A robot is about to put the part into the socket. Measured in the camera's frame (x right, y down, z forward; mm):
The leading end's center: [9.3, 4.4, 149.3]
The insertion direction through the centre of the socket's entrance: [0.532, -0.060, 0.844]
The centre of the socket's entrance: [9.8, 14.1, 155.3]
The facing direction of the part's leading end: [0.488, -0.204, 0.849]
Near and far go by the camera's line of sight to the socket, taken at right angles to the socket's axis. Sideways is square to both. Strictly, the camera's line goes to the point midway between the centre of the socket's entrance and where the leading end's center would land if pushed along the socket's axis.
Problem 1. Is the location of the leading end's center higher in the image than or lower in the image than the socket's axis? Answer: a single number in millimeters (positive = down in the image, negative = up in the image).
-9.1
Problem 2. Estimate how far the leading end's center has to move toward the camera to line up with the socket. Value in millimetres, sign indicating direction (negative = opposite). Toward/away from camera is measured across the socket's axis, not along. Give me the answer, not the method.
-5.0
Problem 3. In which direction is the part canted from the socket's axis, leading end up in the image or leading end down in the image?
Up
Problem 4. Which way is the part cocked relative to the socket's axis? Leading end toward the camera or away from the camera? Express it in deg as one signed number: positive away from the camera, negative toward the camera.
0
